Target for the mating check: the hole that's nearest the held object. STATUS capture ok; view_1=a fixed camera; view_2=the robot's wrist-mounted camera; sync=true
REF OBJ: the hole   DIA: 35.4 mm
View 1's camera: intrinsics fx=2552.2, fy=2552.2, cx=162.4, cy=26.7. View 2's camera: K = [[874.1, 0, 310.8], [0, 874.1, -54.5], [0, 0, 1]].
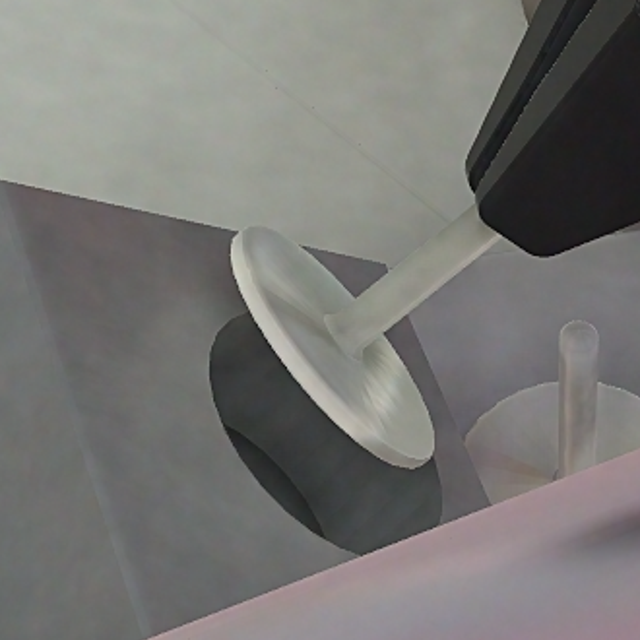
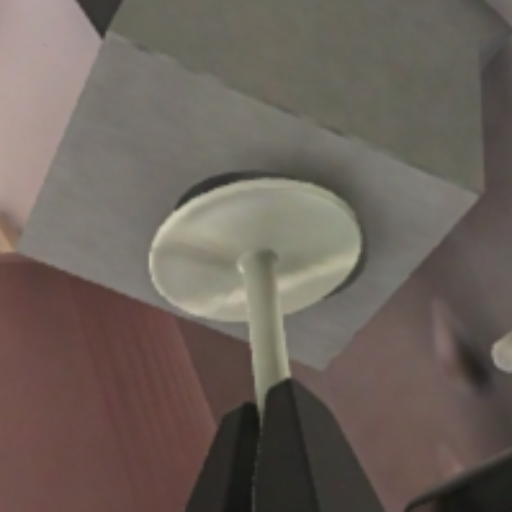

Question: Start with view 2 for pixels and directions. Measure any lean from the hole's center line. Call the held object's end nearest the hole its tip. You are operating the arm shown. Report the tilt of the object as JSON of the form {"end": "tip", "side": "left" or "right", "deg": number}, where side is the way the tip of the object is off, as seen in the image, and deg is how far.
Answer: {"end": "tip", "side": "left", "deg": 16.4}
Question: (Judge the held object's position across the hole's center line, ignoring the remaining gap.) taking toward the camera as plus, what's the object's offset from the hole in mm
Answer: +7.0 mm
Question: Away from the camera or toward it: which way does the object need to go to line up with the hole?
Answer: away
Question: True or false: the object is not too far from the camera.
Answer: True
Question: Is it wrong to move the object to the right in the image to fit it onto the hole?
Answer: No
